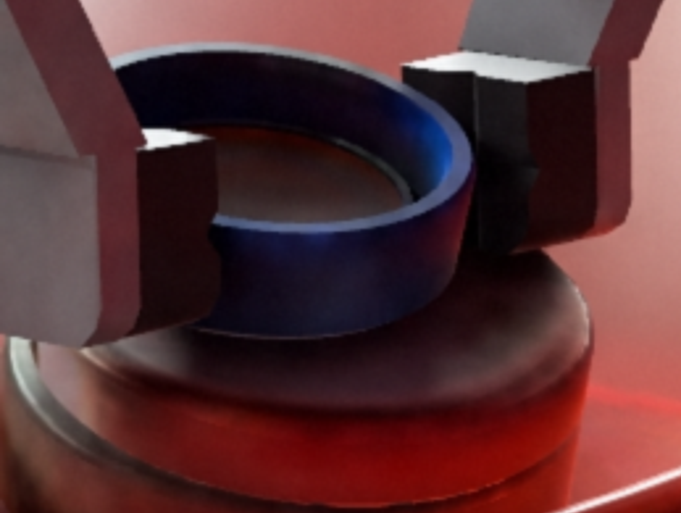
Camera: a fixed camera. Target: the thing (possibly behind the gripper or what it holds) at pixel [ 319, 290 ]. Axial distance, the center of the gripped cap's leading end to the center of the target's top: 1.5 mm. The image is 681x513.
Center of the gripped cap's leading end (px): (249, 244)
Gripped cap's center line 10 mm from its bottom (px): (260, 152)
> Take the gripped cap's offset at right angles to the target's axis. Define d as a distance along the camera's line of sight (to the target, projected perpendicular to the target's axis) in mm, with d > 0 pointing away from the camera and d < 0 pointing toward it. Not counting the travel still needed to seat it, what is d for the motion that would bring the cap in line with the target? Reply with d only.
-4.7
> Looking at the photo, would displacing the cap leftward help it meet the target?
No
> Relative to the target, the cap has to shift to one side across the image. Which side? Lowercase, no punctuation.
right
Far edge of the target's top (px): (333, 165)
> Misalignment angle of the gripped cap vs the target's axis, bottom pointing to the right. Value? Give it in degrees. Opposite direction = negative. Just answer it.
0
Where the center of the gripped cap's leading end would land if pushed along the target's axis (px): (247, 258)
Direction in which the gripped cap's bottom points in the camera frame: [-0.16, 0.89, 0.43]
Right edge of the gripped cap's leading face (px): (455, 269)
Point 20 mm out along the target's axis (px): (343, 105)
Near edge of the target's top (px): (303, 430)
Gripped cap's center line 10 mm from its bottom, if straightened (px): (261, 153)
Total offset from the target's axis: 8.6 mm
